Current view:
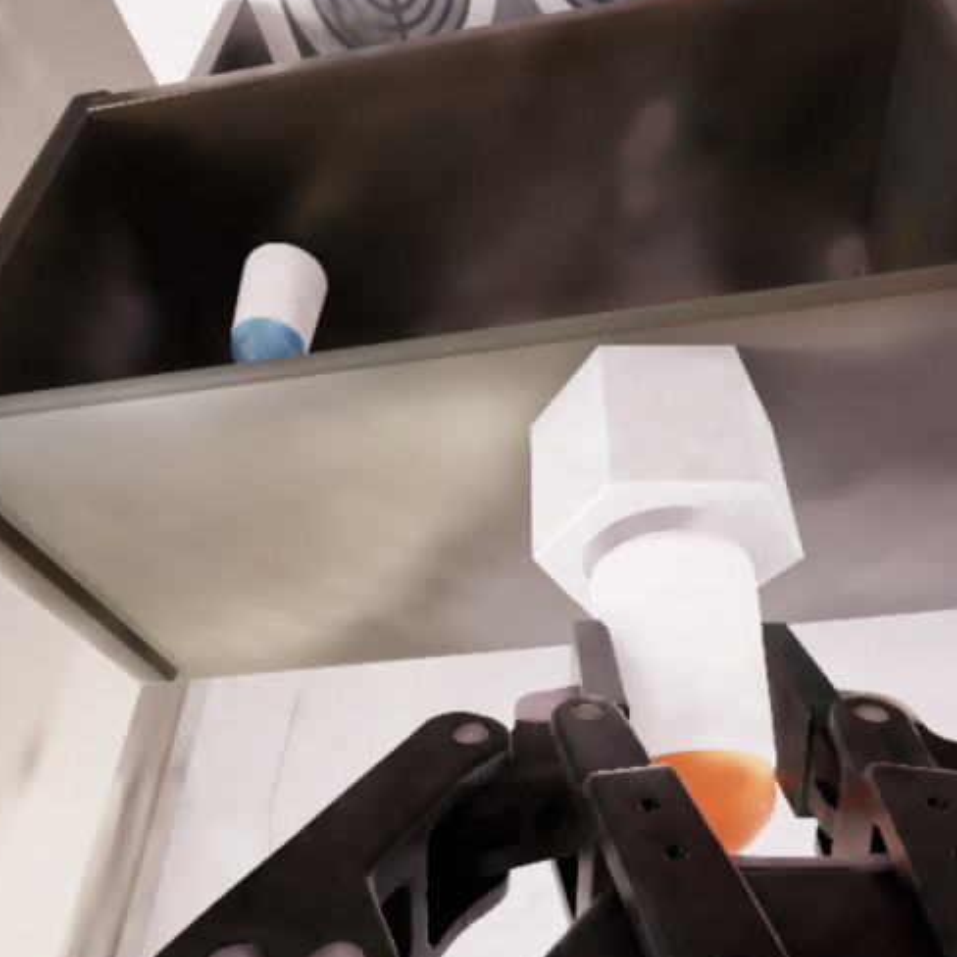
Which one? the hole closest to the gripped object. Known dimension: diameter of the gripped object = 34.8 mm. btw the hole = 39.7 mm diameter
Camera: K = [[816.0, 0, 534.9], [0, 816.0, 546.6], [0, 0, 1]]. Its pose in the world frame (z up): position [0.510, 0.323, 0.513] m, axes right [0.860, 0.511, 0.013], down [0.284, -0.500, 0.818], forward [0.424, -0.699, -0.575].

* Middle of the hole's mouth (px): [668, 559]
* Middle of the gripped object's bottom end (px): [669, 569]
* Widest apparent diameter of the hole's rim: 176 px
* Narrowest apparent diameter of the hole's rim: 96 px
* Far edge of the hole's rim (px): [674, 603]
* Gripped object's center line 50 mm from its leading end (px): [698, 800]
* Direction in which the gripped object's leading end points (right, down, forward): [-0.01, -0.83, 0.56]
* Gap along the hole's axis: 7.4 mm
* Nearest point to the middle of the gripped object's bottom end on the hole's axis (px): [672, 586]
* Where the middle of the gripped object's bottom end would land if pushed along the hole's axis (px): [666, 542]
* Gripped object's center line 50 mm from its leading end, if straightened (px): [699, 798]
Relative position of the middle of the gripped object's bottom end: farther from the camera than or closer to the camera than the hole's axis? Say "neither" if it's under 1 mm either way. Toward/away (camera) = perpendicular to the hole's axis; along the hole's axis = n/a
Closer
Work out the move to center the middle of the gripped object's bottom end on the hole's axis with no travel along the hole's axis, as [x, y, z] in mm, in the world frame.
[4.8, -5.1, 0.0]
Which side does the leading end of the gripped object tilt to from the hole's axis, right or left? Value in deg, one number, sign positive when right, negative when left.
0.3
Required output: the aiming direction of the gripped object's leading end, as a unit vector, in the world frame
[-0.01, 0.02, -1.00]
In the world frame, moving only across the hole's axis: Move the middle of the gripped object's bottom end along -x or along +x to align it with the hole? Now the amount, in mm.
+x, 4.8 mm
